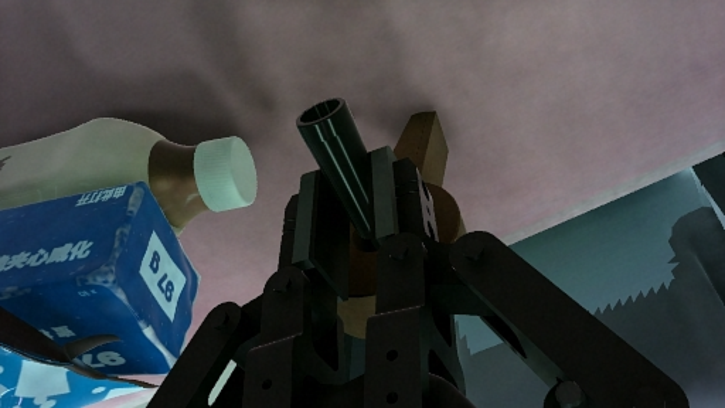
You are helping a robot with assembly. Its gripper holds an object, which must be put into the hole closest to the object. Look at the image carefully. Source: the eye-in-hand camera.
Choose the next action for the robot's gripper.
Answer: Tilt the object's back end 6° to the near side, pivoting on its leading end. Move the object 13.7 mm to the far side. Then guide it straight in.
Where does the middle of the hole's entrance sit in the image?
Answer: x=377, y=232
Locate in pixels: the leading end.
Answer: x=376, y=226
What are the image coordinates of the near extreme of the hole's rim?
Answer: x=384, y=248
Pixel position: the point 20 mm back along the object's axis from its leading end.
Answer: x=351, y=176
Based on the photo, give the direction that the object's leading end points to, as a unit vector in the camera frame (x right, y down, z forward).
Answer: [0.39, 0.79, 0.48]
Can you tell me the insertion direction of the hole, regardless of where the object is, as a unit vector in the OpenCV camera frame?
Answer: [0.34, 0.75, 0.56]
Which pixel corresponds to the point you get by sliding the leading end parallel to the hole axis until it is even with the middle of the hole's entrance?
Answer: x=388, y=254
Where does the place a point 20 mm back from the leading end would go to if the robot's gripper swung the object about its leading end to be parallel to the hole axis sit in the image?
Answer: x=354, y=178
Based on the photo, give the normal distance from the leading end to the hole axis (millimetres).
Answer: 13.7 mm
